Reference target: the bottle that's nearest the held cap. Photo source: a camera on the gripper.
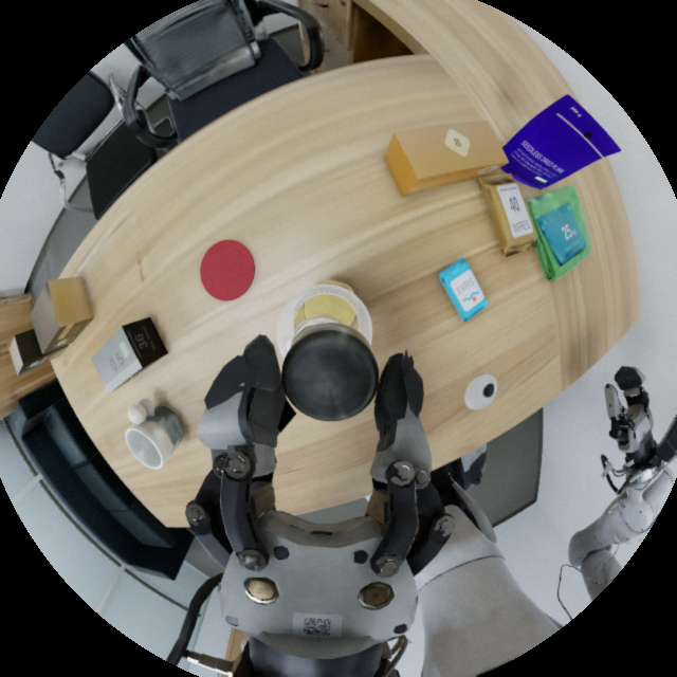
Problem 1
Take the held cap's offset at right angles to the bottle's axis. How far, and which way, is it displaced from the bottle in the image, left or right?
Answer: 5.8 mm right

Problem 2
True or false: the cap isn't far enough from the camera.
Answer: True

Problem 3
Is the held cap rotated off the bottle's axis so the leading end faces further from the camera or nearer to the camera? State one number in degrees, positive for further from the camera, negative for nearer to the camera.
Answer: -1

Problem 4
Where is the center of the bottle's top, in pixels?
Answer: (321, 355)

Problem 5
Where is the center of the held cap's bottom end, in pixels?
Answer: (331, 365)

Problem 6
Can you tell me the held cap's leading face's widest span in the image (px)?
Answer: 87 px

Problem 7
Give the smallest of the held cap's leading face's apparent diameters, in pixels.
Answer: 81 px

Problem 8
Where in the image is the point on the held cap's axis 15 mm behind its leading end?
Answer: (330, 378)

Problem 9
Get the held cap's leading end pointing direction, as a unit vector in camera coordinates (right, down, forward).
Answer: [0.01, -0.26, 0.97]

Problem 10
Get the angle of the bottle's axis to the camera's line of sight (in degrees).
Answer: 19 deg

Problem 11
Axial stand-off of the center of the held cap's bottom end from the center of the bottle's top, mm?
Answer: 18.3 mm

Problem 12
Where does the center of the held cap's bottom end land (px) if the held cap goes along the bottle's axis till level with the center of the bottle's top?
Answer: (332, 353)
